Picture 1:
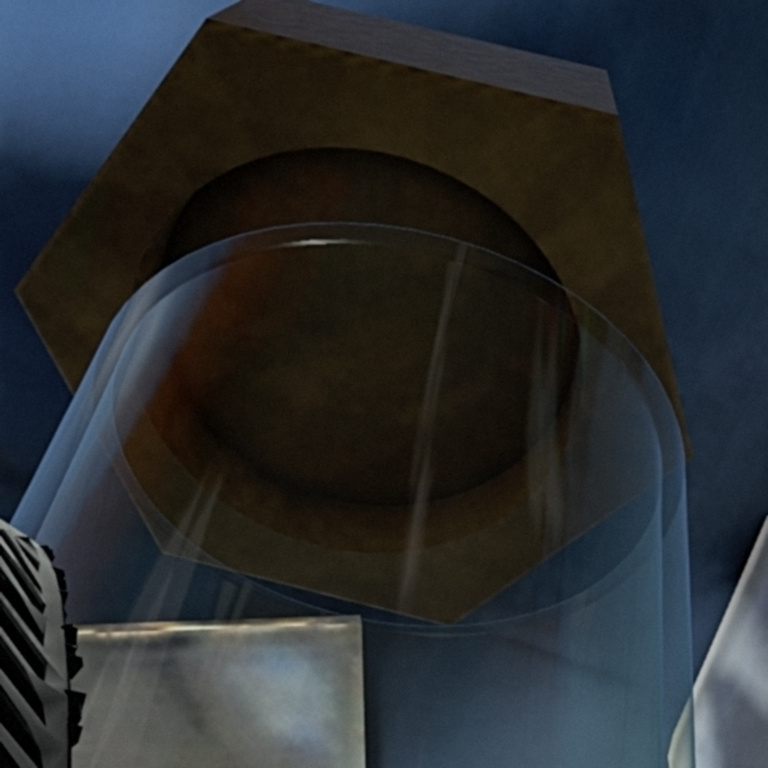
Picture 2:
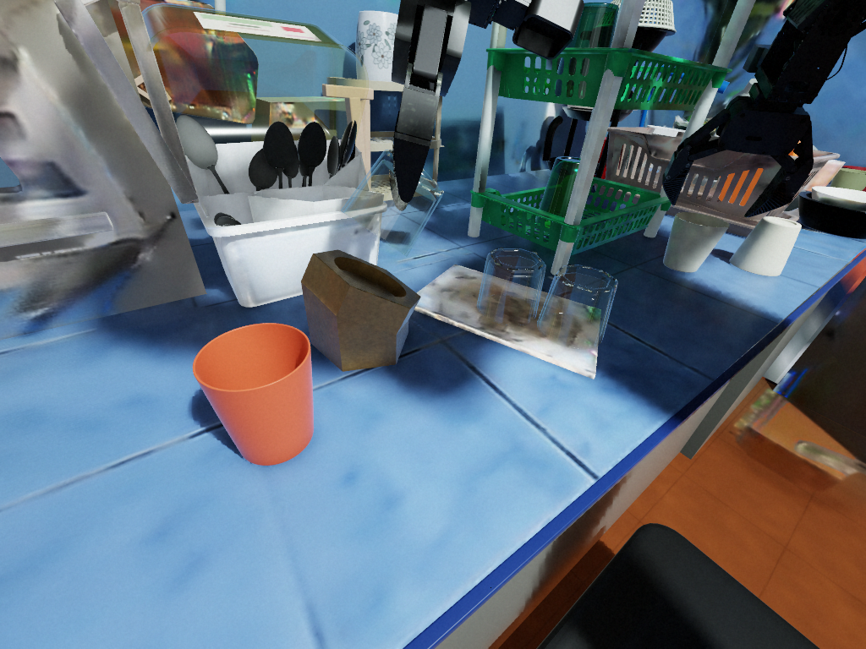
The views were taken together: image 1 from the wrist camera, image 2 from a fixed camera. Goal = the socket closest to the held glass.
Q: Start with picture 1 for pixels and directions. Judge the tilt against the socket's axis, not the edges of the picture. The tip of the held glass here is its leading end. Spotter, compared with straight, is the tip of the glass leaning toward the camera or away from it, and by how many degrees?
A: Toward the camera, 12°

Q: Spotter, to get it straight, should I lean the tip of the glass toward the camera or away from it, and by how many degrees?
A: Away from the camera, 12°

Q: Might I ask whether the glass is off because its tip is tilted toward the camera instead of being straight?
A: Yes

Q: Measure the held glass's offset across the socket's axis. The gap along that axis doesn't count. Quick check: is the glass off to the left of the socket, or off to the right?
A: It's off to the right.

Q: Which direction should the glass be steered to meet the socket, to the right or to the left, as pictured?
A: It should be steered to the left.

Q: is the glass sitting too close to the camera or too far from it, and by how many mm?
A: too close to the camera, 12 mm
